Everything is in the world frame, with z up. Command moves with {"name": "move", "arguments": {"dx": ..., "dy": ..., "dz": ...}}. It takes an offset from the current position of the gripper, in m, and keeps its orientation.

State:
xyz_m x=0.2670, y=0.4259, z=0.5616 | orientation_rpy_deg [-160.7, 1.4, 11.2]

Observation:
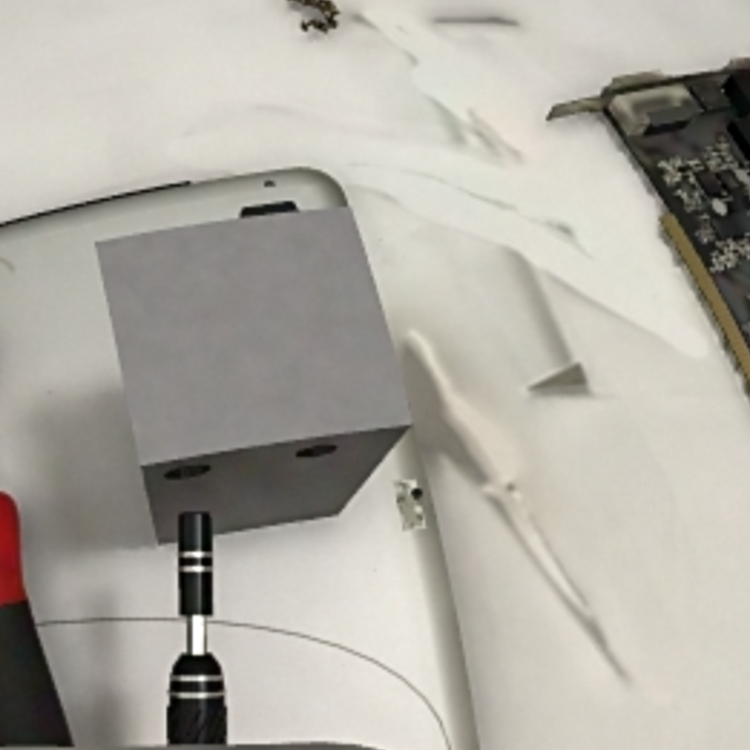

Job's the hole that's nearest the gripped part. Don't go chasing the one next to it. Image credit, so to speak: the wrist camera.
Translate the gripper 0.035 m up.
{"name": "move", "arguments": {"dx": 0.0000, "dy": 0.0000, "dz": 0.0350}}
